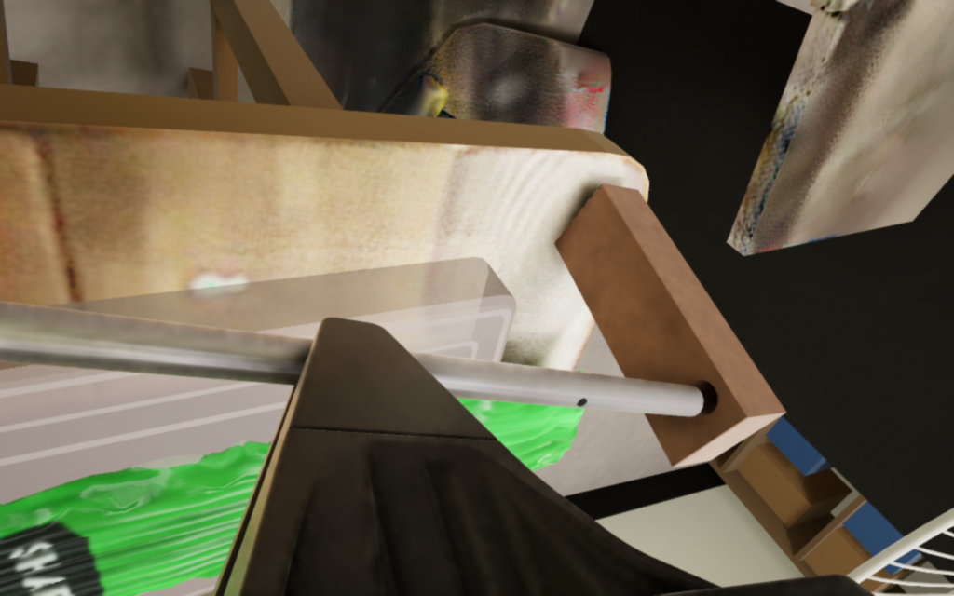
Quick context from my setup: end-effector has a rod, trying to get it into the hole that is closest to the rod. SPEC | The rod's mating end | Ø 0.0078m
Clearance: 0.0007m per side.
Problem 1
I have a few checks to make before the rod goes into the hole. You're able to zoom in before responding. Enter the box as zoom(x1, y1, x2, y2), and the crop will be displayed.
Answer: zoom(630, 330, 780, 480)
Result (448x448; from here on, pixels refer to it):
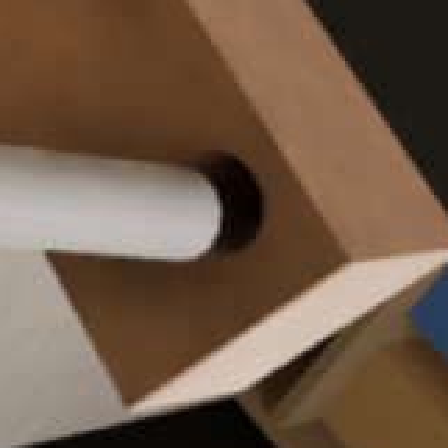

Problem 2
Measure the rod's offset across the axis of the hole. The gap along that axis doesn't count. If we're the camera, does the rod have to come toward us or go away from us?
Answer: away from us

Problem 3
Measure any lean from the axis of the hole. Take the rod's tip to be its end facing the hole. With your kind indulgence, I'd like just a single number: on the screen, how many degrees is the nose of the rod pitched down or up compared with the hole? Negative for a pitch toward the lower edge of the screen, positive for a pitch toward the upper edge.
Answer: -7.4°

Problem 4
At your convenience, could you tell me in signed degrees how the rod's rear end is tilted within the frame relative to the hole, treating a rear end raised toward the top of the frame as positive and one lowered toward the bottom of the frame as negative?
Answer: +7.4°
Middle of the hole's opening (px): x=217, y=202
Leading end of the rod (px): x=188, y=214
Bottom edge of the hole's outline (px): x=226, y=256
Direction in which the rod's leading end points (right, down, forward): [0.83, 0.16, 0.54]
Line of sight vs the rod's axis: 37.1°
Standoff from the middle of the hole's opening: 6.5 mm
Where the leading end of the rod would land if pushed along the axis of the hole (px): x=236, y=209
